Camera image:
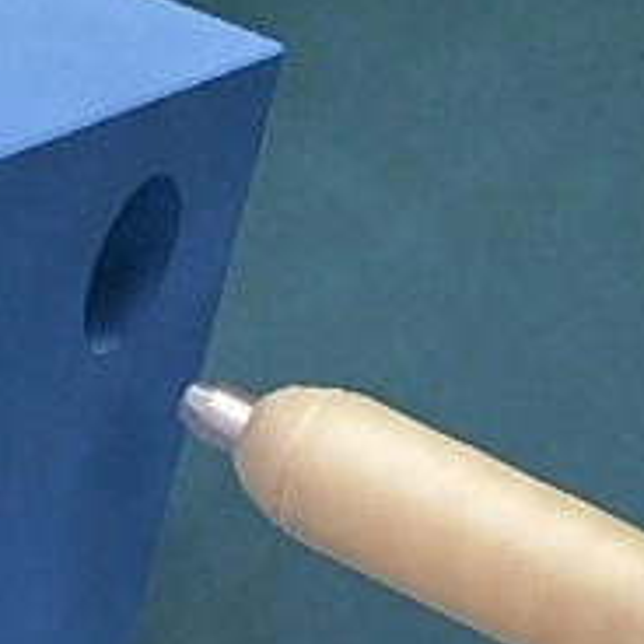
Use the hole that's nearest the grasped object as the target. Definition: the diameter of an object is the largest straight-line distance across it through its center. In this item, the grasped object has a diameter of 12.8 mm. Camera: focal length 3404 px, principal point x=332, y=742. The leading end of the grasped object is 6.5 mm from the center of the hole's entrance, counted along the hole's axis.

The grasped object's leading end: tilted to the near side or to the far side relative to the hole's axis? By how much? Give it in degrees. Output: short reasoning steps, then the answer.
If it were straight, the grasped object would be seen about 70° from end-on
It's seen about 73° from end-on
Its rear end leans 73 - 70 = 3° to the far side, so its leading end points to the near side
=> 3° to the near side

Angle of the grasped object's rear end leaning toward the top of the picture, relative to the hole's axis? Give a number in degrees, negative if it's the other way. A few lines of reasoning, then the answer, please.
Leading end at x=186, y=397
30 mm back along its center line: x=512, y=557
If it were straight, that would be at x=516, y=538
The difference has a component of 19.3 px toward the bottom of the picture
At about 12.66 px/mm, that's 19.3 / 12.66 = 1.5 mm
Its rear end leans asin(1.5 / 30) = 3° that way, so its leading end points toward the top of the picture
=> -3

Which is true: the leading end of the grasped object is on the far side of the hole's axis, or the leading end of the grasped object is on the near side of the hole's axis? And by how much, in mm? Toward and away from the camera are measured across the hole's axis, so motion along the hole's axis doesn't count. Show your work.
Leading end at x=186, y=397, hole at x=133, y=264
Gap along the axis ≈ 6.5 mm
Pushed straight in, it lands at x=117, y=368
Its miss has a component of 25.1 px to the far side
Scale that way ≈ 4.49 px/mm
Offset = 25.1 / 4.49 = 5.6 mm
=> 5.6 mm to the far side
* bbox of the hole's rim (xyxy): [84, 173, 180, 353]
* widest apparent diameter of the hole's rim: 192 px
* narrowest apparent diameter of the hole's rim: 70 px
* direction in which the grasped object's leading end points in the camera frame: [-0.87, -0.44, 0.21]
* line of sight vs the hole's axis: 69°
